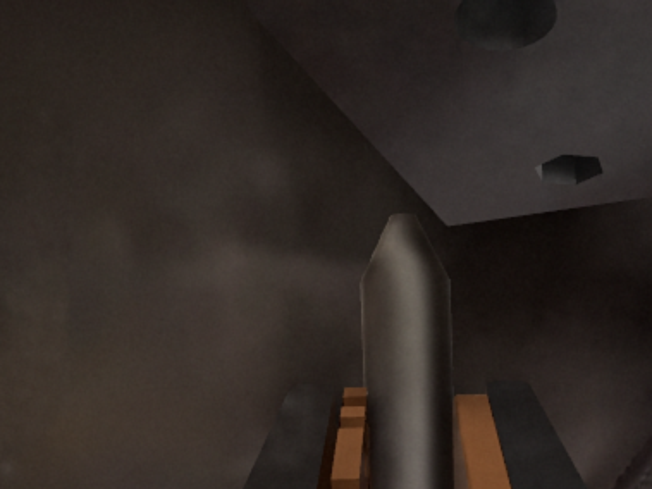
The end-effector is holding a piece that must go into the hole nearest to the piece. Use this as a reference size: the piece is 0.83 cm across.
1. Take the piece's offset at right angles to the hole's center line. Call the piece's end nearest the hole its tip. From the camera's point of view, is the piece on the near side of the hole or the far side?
The far side.
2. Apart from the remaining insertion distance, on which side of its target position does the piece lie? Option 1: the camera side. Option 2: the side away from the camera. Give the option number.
2
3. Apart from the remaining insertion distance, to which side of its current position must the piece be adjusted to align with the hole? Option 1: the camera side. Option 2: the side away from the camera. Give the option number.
1
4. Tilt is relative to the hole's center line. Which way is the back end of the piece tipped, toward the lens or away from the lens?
Away from the lens
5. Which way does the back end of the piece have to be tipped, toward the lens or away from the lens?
Toward the lens
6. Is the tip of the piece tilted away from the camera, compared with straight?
No
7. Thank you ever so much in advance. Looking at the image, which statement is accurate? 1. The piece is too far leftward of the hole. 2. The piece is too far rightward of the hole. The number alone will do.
1
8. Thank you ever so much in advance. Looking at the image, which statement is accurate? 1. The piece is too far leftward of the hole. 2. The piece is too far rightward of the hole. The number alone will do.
1
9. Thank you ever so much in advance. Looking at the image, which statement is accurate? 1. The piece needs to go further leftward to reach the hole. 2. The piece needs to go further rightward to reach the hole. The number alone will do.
2
